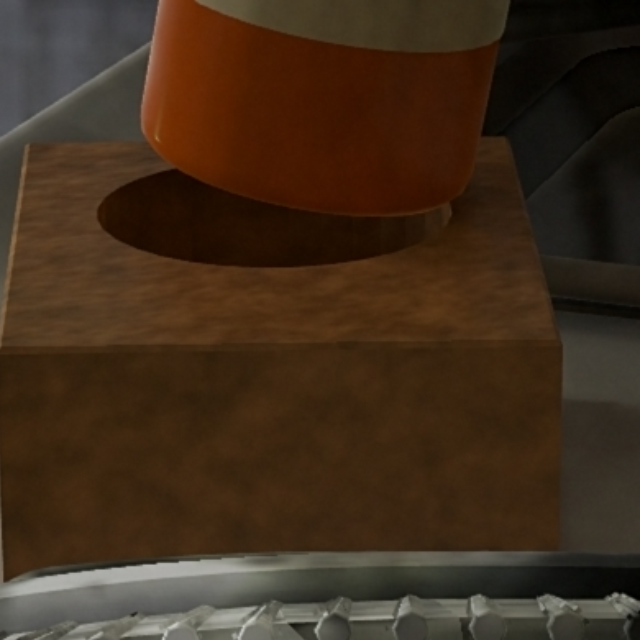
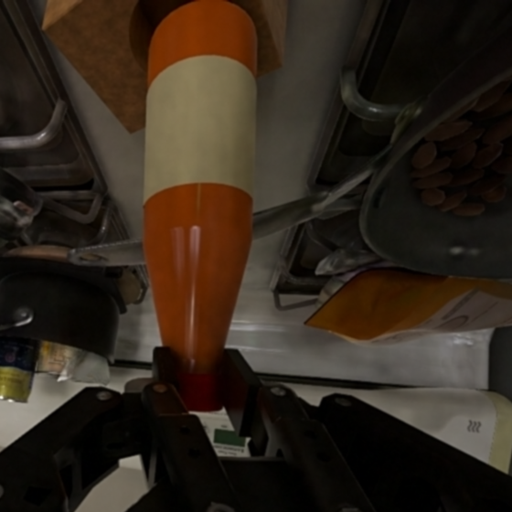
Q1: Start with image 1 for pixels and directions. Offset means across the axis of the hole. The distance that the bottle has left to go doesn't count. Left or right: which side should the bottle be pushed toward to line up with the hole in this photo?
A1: left

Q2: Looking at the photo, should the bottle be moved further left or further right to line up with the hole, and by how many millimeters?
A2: Further left, 4.1 mm

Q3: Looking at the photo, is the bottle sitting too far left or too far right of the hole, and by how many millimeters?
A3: Too far right, 4.1 mm

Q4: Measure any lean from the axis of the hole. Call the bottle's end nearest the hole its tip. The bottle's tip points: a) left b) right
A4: a

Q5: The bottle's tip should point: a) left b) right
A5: b

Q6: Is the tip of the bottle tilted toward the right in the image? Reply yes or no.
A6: no

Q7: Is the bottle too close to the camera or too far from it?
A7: Too far

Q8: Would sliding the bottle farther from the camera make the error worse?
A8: Yes

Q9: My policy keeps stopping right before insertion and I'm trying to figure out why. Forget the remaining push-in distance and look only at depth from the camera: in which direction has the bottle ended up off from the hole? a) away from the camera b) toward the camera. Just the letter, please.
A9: a
